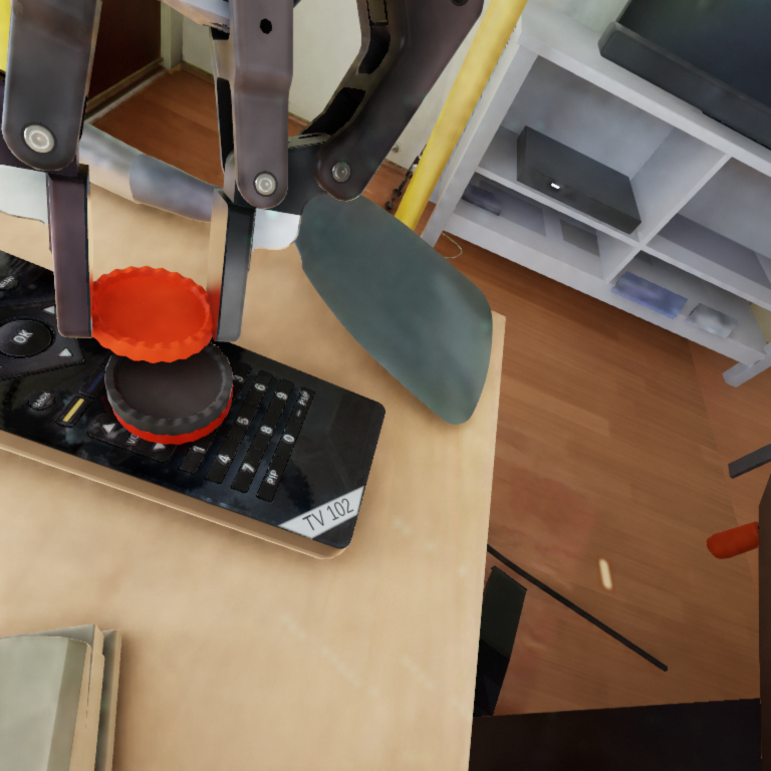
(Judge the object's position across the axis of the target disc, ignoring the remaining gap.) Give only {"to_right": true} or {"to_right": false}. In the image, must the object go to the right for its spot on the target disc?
{"to_right": true}
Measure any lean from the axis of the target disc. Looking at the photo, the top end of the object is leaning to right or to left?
right
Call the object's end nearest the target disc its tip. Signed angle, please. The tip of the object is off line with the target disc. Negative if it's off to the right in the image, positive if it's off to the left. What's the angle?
4°
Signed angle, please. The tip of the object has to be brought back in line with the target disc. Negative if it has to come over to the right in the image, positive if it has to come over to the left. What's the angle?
-4°
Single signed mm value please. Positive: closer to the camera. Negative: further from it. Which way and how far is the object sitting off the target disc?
-15.1
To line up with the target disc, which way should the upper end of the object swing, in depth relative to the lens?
Toward the lens
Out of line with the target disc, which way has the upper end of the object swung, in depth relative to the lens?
Away from the lens
